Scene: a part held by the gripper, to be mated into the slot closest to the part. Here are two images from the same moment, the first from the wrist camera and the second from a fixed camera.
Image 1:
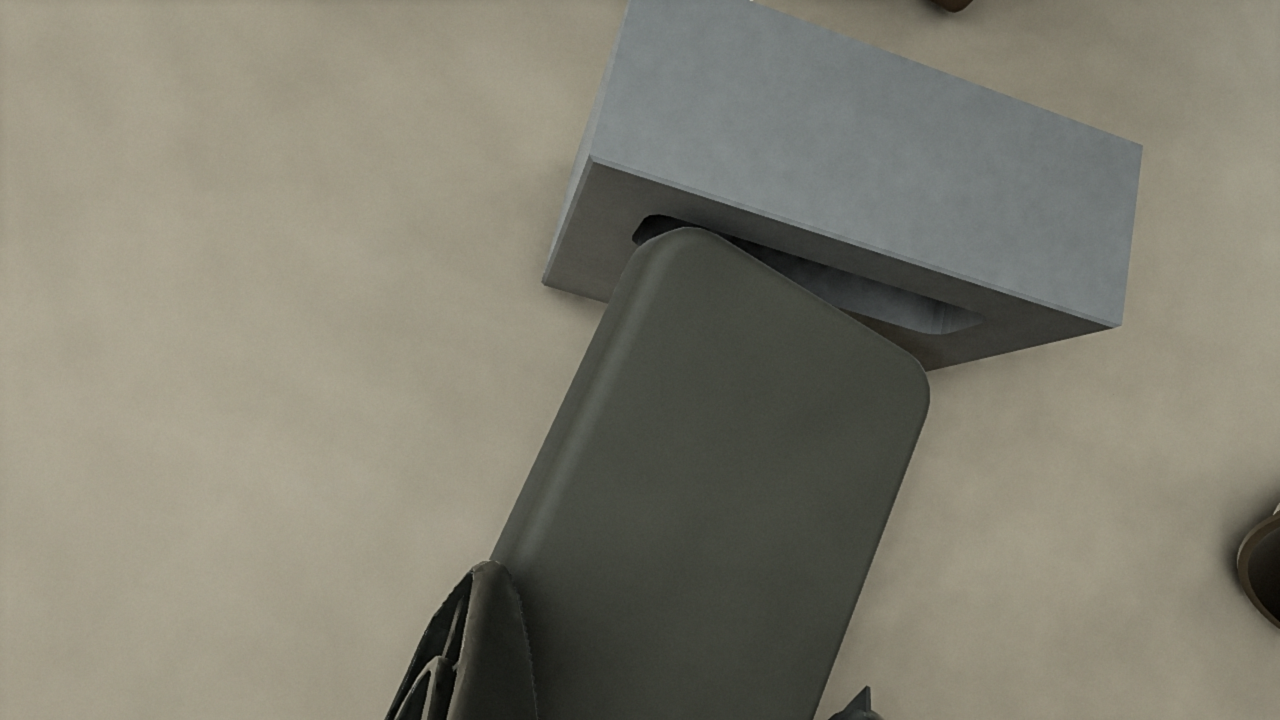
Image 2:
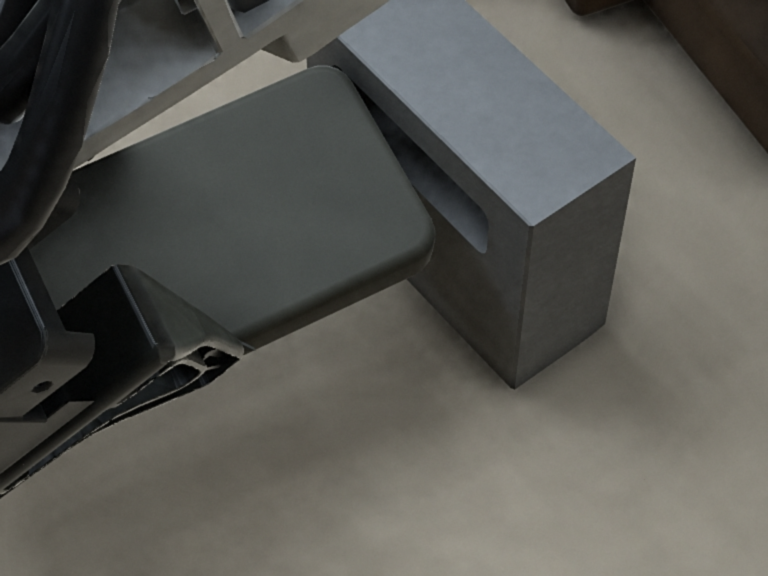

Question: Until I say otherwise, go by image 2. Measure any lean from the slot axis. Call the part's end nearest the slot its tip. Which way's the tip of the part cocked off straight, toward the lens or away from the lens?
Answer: Toward
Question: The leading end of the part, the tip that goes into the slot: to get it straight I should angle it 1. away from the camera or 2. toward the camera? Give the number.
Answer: 1
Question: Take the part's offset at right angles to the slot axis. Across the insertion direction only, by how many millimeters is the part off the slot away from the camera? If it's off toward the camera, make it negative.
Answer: -1.0 mm
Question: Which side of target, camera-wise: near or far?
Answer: Near.
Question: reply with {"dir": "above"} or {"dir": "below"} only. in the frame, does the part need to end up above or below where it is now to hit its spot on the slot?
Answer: {"dir": "below"}
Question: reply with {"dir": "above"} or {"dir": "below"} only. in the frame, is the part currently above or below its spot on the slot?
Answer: {"dir": "above"}
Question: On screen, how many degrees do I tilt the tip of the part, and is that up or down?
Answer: 7°, up
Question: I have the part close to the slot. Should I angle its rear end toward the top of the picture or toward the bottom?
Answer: Bottom
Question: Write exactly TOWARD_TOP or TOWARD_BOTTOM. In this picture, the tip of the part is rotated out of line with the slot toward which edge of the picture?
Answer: TOWARD_BOTTOM
